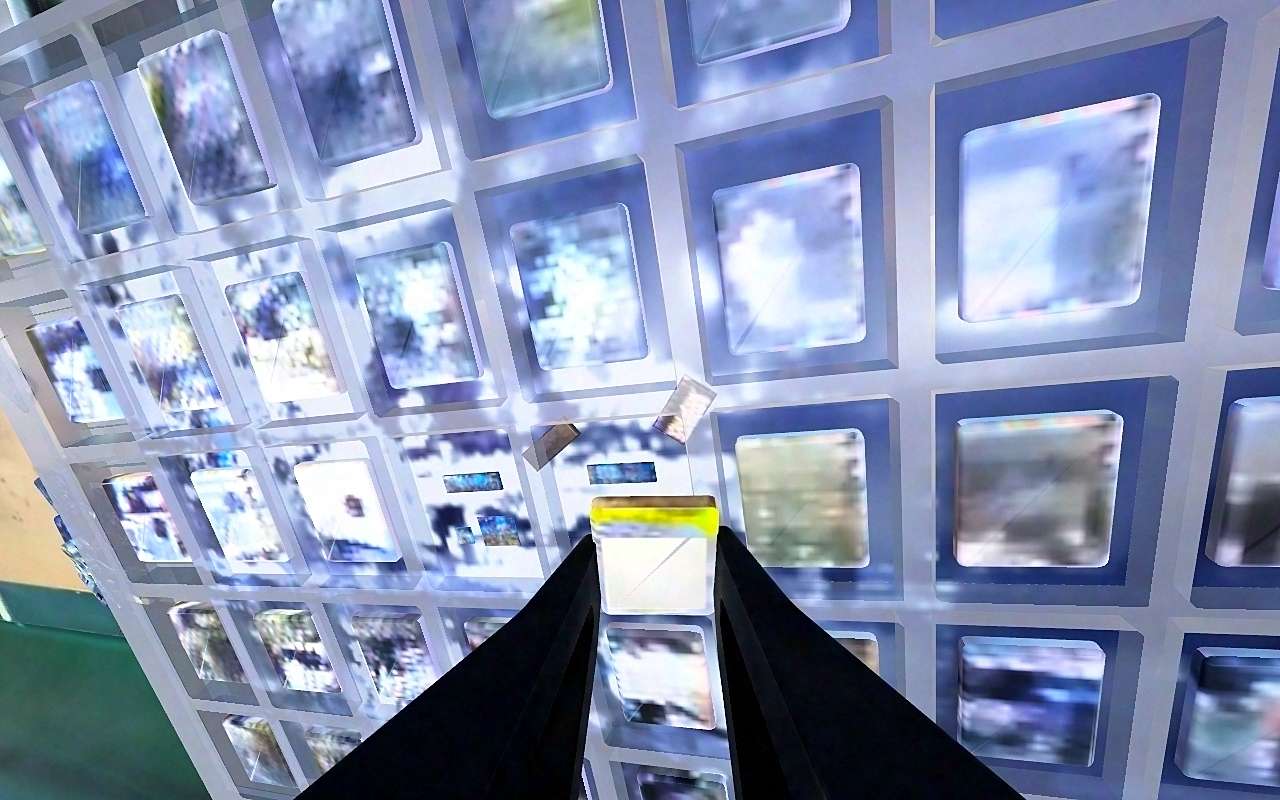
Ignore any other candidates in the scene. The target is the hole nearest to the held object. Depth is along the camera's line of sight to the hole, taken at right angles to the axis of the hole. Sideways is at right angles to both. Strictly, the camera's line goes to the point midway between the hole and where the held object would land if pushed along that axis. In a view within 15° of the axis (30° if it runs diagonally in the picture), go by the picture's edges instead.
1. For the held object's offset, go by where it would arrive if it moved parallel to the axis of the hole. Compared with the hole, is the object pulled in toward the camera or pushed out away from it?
Pushed out
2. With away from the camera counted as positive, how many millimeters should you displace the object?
-0.7 mm
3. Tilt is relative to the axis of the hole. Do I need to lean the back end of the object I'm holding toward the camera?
Yes.
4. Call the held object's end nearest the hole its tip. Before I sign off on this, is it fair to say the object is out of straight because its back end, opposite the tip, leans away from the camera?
Yes
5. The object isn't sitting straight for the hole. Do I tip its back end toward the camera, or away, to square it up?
Toward
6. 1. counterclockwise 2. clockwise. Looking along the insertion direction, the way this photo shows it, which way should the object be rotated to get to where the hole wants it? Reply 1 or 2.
1
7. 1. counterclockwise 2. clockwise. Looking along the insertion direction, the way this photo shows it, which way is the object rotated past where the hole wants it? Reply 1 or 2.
2
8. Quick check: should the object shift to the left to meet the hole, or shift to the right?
It should shift to the left.
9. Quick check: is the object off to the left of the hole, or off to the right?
It's off to the right.
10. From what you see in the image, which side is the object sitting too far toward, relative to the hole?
The right
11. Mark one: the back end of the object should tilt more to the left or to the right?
left
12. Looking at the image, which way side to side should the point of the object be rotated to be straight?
Right
